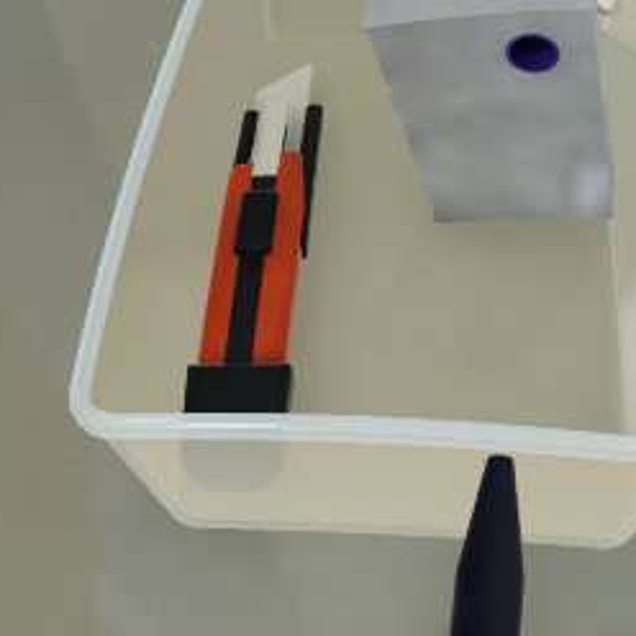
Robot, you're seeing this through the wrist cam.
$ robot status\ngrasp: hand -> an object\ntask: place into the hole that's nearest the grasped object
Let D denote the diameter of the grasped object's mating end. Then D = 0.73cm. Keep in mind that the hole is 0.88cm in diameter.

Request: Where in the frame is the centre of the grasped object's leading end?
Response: (501, 454)
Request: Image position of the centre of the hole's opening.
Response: (532, 53)
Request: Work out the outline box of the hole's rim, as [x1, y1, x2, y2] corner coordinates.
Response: [509, 36, 556, 70]
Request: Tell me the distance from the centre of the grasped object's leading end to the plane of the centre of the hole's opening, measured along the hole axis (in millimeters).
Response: 87.4 mm
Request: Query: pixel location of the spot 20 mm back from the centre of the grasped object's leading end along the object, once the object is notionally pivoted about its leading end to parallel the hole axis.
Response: (489, 584)
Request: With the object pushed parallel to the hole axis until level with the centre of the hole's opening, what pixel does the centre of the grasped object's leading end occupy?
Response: (531, 68)
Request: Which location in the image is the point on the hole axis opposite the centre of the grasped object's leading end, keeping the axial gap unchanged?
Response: (502, 442)
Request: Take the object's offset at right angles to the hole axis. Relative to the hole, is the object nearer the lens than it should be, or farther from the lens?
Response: Farther
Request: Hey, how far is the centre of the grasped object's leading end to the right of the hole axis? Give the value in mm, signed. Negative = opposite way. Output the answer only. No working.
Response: -0.1
